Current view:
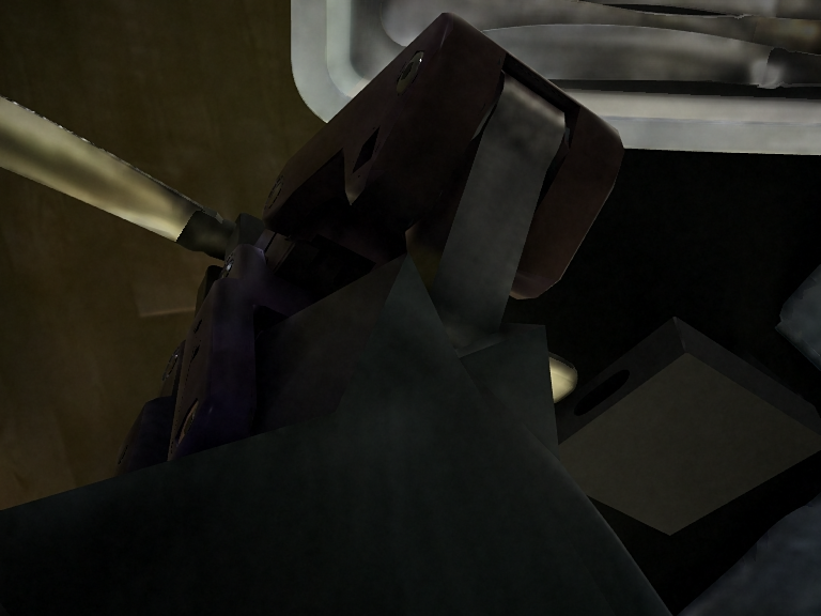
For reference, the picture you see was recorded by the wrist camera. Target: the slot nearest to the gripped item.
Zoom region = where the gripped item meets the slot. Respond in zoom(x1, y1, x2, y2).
zoom(500, 310, 690, 500)
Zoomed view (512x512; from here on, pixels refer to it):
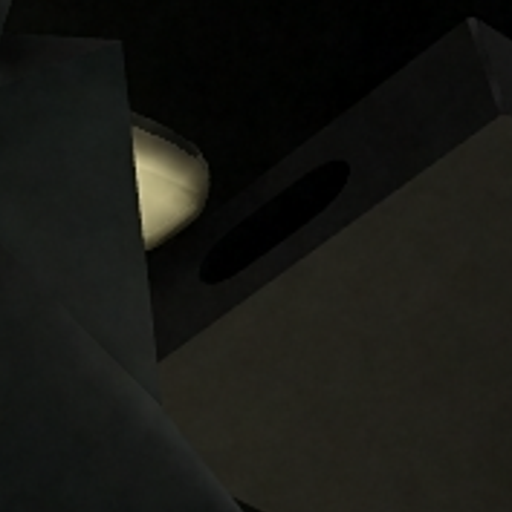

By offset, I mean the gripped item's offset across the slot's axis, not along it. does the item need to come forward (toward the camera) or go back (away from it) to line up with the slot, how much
forward, 10.0 mm

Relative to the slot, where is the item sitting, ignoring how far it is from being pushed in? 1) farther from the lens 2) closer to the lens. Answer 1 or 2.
1

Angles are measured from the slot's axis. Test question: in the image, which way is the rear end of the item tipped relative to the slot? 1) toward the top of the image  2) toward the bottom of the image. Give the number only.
2

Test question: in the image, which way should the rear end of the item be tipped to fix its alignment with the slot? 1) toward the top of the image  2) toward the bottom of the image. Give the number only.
1

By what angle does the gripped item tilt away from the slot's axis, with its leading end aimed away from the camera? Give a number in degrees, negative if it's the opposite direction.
5.7

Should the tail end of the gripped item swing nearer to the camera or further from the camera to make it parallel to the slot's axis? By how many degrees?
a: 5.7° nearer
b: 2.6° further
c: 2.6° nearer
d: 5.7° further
d

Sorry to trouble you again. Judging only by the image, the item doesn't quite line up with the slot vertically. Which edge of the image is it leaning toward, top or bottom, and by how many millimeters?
Bottom, 4.7 mm

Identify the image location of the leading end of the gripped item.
(182, 223)

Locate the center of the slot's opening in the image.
(272, 223)

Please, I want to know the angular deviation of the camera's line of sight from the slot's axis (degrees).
53.0°

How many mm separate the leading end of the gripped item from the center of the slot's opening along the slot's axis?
2.8 mm

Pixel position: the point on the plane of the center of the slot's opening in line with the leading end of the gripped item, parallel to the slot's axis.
(200, 233)

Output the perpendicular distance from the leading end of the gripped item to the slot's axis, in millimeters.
11.0 mm

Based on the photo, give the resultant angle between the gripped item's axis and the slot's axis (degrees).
6.6°
